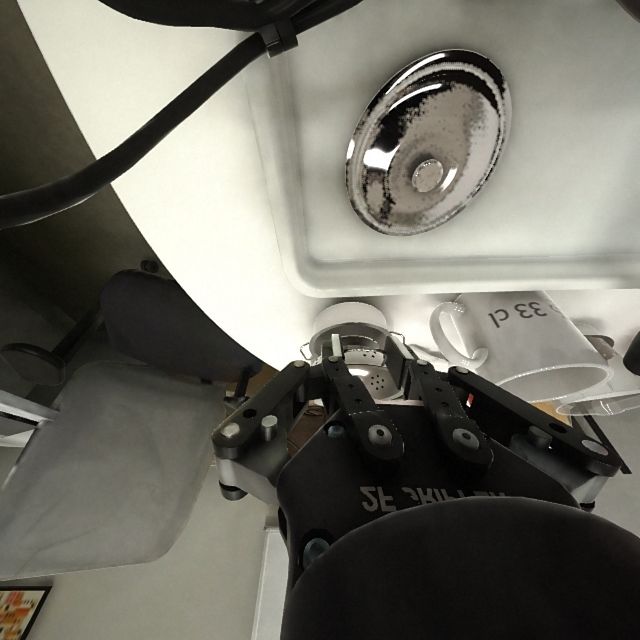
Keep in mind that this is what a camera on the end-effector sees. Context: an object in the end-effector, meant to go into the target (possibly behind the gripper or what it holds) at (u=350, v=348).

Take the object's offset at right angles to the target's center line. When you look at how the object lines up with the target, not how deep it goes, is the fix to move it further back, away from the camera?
Yes

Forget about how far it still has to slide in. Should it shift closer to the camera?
No

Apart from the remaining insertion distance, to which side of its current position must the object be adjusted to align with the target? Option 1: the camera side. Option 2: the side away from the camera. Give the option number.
2
